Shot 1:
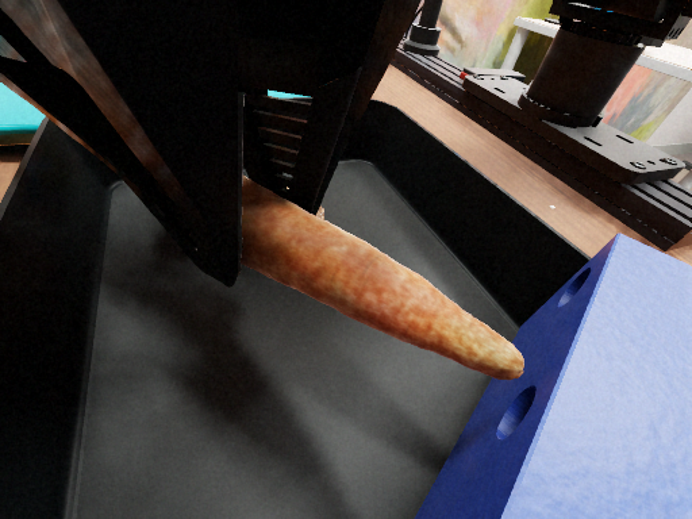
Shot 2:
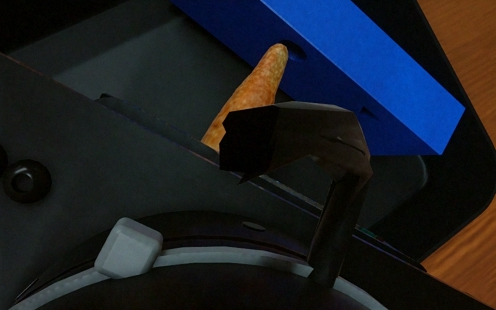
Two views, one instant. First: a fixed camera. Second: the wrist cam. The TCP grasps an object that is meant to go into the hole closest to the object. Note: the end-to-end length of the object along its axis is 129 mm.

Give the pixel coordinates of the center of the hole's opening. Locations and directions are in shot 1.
(515, 412)

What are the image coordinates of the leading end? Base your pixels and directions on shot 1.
(524, 372)

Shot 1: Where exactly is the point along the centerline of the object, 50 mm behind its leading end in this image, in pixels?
(333, 270)

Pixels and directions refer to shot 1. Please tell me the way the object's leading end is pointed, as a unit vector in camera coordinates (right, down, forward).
[0.82, 0.42, -0.38]

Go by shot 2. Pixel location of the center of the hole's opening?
(292, 51)

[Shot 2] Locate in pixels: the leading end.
(283, 44)

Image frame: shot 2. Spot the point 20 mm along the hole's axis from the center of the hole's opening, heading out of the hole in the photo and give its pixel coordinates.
(267, 90)

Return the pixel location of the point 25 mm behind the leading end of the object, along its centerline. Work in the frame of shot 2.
(254, 100)

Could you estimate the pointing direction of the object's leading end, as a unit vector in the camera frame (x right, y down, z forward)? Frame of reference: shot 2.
[0.46, -0.89, 0.09]

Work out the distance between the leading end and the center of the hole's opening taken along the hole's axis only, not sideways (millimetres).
3.2 mm

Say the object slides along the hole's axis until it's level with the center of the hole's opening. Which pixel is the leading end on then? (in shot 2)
(287, 38)

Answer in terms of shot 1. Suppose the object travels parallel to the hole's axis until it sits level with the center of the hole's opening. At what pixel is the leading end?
(538, 382)

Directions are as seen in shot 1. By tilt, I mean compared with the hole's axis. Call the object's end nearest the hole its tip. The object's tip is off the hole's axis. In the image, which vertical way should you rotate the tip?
Down

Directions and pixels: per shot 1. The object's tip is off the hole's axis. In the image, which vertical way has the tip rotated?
Up

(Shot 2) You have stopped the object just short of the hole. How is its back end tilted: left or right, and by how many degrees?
Right, 5°

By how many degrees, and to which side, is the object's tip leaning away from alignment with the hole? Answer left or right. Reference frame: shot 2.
5 degrees, left

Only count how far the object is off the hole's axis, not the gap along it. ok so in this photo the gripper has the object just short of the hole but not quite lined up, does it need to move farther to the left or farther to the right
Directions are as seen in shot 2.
farther to the right

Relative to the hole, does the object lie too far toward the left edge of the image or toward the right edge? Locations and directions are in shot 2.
It lies too far toward the left edge.
